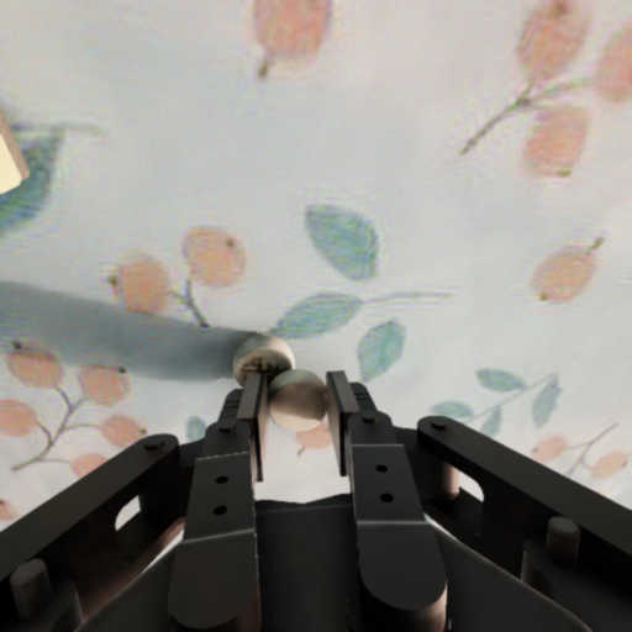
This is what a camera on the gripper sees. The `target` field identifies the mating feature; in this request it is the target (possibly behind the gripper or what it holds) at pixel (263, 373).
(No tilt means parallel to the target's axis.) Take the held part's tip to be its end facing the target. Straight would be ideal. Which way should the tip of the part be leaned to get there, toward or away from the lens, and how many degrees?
Toward the lens, 6.0°

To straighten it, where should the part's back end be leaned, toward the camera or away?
It should be leaned away from the camera.

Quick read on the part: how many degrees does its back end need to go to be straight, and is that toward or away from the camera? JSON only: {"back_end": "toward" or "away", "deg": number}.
{"back_end": "away", "deg": 6.0}

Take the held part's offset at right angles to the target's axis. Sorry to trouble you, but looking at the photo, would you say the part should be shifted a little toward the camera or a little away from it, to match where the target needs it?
toward

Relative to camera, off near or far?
Far

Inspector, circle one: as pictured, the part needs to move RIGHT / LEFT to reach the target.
Left
